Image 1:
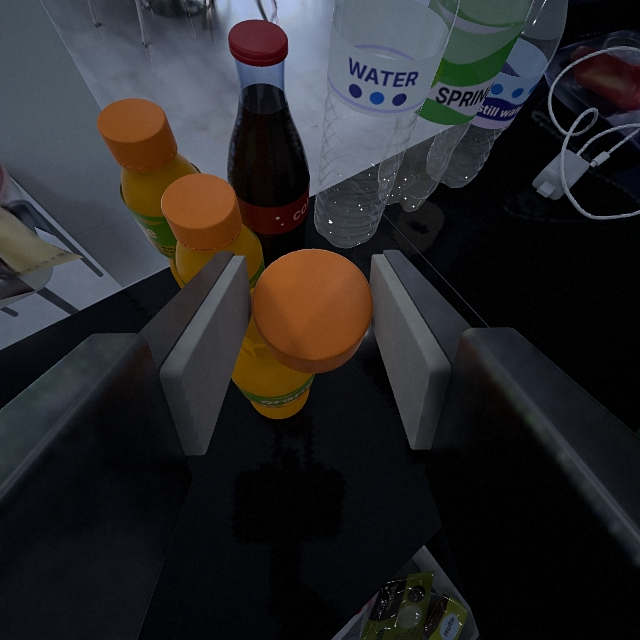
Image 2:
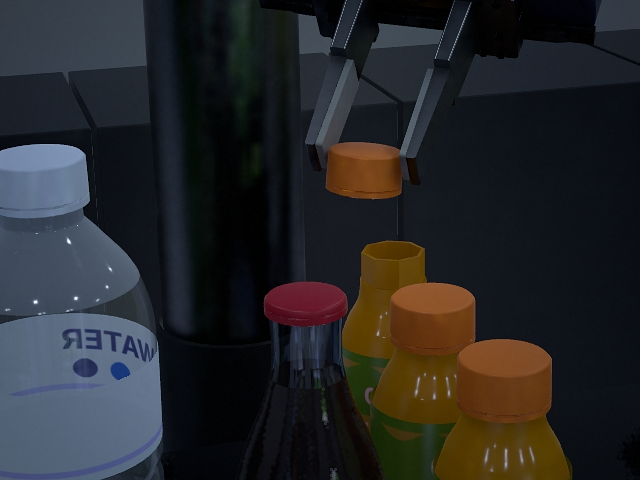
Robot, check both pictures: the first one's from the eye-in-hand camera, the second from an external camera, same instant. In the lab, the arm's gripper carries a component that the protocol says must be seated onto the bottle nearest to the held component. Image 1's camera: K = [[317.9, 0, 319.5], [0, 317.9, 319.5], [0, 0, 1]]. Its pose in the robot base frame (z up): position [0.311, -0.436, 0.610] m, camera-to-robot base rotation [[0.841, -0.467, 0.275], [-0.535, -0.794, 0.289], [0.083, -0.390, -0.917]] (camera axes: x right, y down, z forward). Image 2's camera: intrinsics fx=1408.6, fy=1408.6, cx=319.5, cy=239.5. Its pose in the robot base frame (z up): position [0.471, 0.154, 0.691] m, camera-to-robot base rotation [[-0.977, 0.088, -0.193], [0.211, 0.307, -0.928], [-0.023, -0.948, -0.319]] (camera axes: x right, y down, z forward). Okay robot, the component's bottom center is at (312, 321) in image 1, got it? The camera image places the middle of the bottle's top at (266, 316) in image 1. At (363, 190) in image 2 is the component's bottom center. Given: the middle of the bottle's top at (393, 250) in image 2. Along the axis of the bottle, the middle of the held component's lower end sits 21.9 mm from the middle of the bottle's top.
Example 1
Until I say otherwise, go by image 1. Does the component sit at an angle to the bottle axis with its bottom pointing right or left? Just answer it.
right

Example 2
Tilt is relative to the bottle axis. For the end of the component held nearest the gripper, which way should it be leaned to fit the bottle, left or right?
right

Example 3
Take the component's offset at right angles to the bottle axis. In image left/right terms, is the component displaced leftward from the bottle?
No

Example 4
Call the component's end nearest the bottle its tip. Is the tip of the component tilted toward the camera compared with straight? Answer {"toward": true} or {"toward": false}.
{"toward": false}

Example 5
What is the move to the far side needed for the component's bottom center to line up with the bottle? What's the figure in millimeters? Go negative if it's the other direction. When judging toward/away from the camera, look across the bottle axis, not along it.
+12

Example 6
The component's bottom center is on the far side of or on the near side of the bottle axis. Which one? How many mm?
near side, 12 mm
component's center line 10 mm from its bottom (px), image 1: (312, 310)
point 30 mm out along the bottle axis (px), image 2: (392, 182)
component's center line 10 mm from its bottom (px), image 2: (365, 167)
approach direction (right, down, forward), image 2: [0.02, 0.95, 0.32]
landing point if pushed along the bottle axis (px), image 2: (364, 239)
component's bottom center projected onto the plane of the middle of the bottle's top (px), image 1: (309, 344)

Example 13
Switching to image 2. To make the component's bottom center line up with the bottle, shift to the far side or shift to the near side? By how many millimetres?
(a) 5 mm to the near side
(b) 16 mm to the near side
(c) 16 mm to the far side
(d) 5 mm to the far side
b
